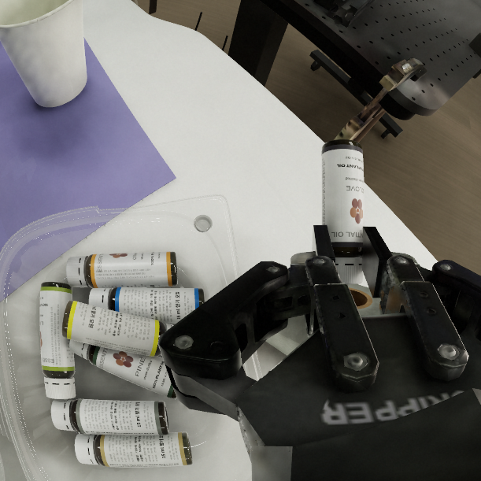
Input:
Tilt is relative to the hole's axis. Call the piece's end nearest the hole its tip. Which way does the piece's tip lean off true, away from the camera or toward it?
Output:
Toward
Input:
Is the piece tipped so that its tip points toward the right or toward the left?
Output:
Its tip points toward the right.
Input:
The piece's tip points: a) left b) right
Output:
b
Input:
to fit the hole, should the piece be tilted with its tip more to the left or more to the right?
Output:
left
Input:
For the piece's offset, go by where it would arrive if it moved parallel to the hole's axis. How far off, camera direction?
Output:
5 mm too close to the camera.
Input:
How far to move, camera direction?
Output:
5 mm away from the camera.
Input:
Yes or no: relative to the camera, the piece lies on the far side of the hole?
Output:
No
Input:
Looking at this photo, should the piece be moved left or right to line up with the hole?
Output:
It should be moved right.
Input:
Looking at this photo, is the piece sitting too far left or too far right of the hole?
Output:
It's sitting too far left.
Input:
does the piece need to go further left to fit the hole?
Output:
no
